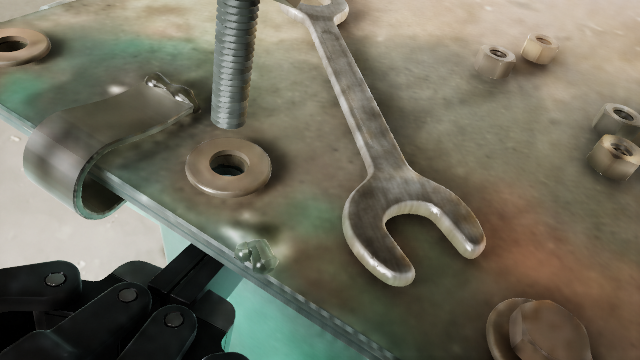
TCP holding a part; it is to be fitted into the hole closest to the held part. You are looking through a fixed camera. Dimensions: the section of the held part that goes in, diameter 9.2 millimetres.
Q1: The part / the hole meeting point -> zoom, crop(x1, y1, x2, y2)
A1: crop(120, 10, 370, 260)
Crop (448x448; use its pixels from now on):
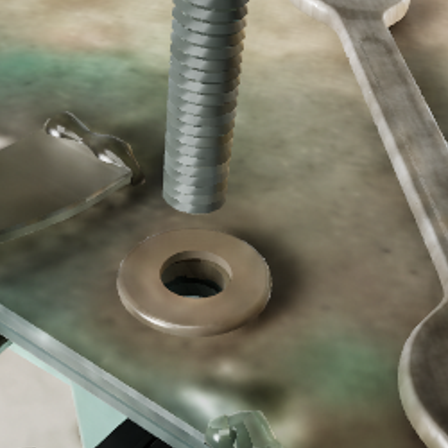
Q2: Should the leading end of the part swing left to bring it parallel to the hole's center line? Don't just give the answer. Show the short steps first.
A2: Leading end at (194,198)
20 mm back along its center line: (204,73)
If it were straight, that would be at (196,73)
The difference has a component of 8.1 px right
At about 7.97 px/mm, that's 8.1 / 7.97 = 1.0 mm
Its back end leans asin(1.0 / 20) = 3° that way, so its leading end points left
Answer: No
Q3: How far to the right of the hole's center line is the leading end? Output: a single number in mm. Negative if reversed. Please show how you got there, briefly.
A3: Leading end at (194,198), hole at (196,273)
Gap along the axis ≈ 14.5 mm
Pushed straight in, it lands at (192,272)
Its miss has a component of 3.5 px left
Scale that way ≈ 6.47 px/mm
Offset = 3.5 / 6.47 = 0.5 mm
Answer: -0.5
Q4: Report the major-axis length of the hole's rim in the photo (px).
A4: 72 px
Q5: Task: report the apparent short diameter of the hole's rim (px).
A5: 48 px
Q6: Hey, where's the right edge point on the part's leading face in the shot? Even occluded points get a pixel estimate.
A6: (226,201)
